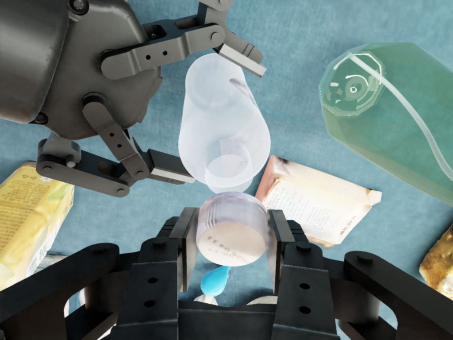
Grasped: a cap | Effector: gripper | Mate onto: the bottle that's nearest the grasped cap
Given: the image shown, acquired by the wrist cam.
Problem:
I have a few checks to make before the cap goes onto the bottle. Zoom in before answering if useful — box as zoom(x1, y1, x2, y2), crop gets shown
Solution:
zoom(160, 150, 300, 290)
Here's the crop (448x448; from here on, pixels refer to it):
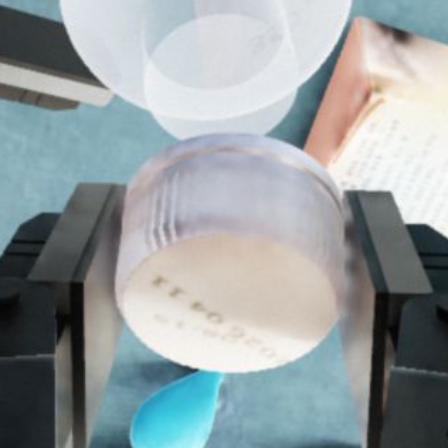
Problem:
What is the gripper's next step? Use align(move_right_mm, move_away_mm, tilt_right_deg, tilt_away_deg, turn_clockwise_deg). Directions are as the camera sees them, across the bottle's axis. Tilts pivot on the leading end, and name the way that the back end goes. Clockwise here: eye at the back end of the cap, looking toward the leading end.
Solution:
align(1.9, -11.7, 8, -7, 0)
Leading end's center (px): (233, 213)
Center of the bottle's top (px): (221, 83)
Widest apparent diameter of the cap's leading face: 218 px
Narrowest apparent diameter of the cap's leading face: 153 px
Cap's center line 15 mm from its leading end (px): (230, 292)
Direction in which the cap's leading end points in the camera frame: [0.04, -0.61, 0.79]
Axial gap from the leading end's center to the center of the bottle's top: 18.6 mm
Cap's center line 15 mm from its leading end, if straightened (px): (244, 280)
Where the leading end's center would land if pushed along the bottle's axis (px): (221, 144)
